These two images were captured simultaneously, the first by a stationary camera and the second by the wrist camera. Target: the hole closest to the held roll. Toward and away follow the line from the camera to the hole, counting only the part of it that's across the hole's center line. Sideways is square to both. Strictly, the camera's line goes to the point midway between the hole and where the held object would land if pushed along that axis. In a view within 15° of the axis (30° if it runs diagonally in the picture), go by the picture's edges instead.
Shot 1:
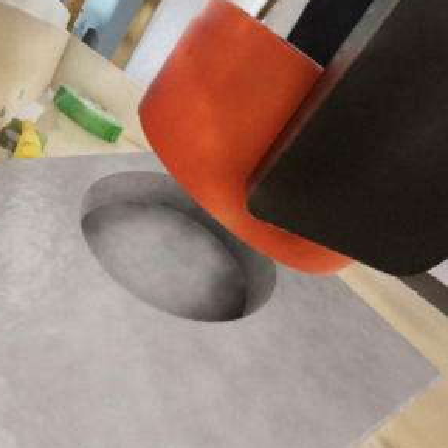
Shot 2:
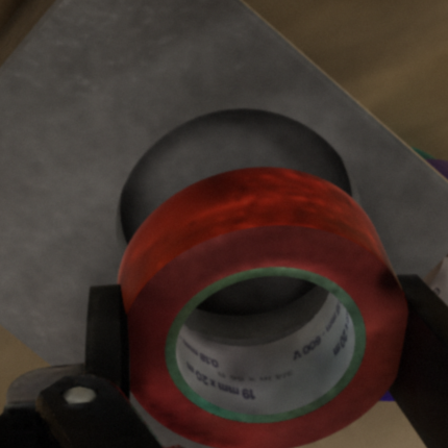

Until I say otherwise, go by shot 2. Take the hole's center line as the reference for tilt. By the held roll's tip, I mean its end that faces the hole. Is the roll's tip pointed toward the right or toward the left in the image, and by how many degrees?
Toward the left, 4°
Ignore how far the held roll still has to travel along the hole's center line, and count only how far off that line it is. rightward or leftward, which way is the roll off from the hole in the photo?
rightward
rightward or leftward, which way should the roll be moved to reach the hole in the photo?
leftward
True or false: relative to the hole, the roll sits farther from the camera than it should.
True
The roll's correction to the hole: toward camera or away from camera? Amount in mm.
Toward camera, 4.9 mm.
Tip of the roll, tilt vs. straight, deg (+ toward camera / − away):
13°
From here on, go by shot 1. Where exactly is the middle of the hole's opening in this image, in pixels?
[178, 231]
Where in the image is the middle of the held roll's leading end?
[239, 175]
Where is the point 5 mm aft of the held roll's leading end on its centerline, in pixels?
[259, 155]
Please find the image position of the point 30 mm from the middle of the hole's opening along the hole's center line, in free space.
[254, 110]
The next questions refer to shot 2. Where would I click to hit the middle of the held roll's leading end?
[250, 281]
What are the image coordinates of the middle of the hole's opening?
[238, 227]
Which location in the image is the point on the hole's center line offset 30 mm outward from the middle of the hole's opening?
[246, 284]
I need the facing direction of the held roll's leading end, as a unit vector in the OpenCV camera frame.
[-0.04, -0.40, 0.91]
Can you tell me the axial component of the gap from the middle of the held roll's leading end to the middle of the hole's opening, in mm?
18.0 mm
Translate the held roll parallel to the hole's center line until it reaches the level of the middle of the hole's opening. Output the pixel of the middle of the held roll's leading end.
[244, 247]
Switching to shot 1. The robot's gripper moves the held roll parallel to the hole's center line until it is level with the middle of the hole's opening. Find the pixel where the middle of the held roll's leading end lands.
[196, 236]
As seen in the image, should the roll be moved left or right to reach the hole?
Left
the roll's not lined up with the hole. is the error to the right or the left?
to the right
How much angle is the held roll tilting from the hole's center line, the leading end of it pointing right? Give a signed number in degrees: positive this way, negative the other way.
-11
